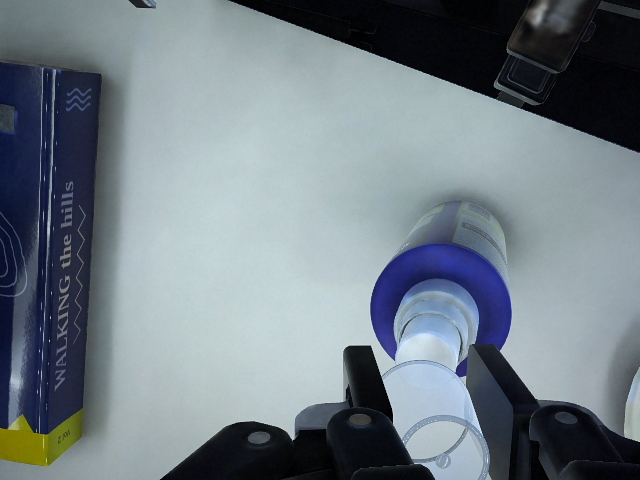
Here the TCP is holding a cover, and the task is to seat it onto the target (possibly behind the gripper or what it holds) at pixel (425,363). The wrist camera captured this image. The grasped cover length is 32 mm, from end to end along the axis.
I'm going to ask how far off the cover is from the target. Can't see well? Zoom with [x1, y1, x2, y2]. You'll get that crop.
[340, 240, 580, 480]
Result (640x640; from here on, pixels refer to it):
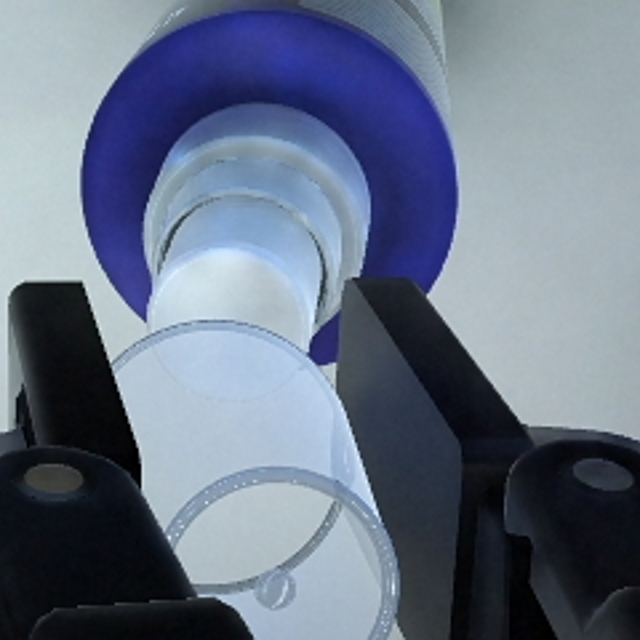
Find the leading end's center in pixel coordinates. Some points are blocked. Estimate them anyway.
(211, 456)
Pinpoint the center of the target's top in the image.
(227, 328)
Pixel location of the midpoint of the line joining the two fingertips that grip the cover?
(204, 371)
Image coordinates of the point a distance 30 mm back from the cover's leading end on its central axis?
(272, 582)
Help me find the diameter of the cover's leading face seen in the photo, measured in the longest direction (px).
281 px
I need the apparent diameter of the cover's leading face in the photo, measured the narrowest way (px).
272 px
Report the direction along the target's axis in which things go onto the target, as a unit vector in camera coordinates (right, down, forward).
[0.24, -0.17, 0.95]
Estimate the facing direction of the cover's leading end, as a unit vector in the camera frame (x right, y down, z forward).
[-0.01, -0.07, 1.00]
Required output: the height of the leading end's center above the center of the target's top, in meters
0.028 m
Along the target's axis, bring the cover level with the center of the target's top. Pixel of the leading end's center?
(238, 347)
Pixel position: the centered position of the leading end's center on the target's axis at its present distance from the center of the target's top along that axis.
(197, 434)
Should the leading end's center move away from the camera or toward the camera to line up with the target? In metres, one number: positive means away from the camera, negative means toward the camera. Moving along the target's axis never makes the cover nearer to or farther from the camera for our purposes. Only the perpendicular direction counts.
-0.002
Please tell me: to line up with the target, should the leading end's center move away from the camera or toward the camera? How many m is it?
Toward, 0.002 m
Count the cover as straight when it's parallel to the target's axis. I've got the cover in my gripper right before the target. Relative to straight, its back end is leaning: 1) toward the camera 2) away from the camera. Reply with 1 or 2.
1
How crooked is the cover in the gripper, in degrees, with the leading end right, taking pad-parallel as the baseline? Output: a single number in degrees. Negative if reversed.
2
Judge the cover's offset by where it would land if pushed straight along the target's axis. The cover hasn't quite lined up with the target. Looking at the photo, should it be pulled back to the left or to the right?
It should be pulled back to the left.
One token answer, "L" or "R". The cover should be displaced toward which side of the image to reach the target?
L
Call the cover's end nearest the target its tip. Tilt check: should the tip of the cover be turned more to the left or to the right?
right
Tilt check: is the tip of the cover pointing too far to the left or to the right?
left
